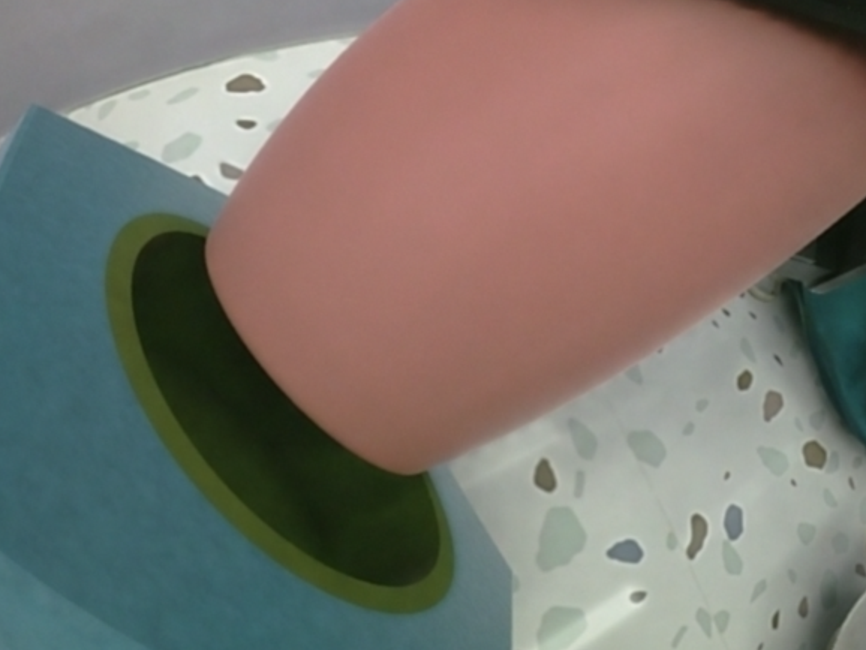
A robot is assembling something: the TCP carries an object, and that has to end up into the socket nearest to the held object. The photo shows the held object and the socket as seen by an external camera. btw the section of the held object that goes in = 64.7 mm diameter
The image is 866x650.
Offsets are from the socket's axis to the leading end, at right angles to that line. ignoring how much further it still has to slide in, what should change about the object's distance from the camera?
make it closer

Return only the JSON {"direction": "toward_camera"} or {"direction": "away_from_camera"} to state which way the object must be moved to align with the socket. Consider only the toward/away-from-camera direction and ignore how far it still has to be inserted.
{"direction": "toward_camera"}

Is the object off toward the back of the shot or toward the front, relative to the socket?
Toward the back

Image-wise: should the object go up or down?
Down

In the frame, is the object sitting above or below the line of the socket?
Above

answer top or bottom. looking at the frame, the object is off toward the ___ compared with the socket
top

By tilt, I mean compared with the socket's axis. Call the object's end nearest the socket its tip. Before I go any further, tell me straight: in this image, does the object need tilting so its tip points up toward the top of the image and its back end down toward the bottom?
Yes

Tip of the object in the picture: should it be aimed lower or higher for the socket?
higher

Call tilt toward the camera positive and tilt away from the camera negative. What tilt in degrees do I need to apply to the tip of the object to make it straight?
-1.8°
